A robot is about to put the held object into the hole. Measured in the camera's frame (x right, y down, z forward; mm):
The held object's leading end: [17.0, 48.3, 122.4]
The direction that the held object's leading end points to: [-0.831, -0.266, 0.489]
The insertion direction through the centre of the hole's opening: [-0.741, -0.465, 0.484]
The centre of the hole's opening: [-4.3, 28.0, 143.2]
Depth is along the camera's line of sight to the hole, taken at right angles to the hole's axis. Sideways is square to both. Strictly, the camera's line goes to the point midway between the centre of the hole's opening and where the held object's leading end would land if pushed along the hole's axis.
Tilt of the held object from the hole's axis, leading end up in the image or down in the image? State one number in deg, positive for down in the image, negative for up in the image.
12.0

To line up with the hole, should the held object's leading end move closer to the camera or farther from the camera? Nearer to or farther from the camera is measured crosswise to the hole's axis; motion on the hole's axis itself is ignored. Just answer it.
Farther

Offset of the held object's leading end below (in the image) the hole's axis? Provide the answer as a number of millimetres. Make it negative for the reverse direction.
6.7
